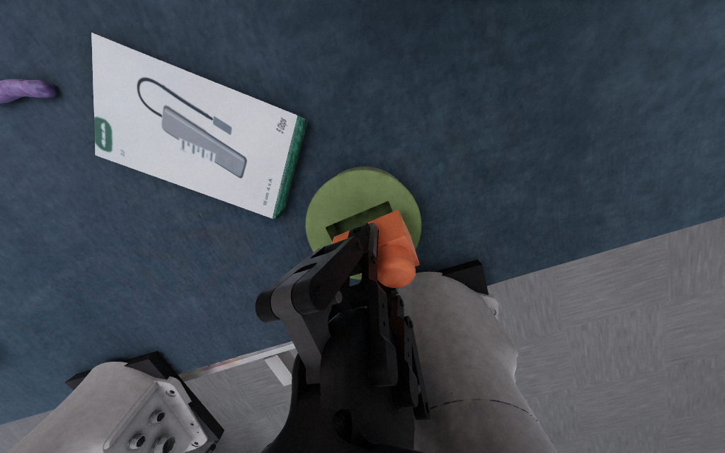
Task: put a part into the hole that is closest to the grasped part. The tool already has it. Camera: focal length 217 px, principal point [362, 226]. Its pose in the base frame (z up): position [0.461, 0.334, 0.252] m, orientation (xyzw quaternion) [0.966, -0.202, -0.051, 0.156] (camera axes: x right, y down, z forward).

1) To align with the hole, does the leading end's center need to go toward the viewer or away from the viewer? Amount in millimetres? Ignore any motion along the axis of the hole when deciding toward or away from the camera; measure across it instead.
toward, 1 mm
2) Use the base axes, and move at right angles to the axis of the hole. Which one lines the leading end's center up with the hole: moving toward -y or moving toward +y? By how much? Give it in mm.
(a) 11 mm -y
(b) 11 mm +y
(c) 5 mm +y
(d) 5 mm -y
c
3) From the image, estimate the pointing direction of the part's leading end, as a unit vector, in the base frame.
[0.08, 0.24, -0.97]
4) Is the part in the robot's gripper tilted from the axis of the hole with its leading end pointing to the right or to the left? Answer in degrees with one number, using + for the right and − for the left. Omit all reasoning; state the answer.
-2
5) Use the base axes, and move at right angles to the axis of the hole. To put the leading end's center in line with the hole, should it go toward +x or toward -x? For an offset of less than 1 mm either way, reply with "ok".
-x
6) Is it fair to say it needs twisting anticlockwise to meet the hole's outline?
No
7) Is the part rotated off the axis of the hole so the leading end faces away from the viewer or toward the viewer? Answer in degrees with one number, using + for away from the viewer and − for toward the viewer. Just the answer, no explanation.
-14
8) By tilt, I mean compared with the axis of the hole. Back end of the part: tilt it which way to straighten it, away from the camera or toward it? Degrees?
Toward the camera, 14°
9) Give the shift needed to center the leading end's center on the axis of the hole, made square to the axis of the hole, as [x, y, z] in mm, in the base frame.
[-7.3, 4.7, 0.0]
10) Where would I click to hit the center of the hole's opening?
[362, 229]
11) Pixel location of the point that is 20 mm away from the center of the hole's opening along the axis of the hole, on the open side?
[362, 237]
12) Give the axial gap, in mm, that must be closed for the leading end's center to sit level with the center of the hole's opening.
Can't tell exactly at this size: roughly 1 to 23 mm. A closer look would settle it.
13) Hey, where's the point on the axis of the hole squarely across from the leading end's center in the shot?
[362, 235]
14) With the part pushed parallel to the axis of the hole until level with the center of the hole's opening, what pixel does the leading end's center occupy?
[371, 231]
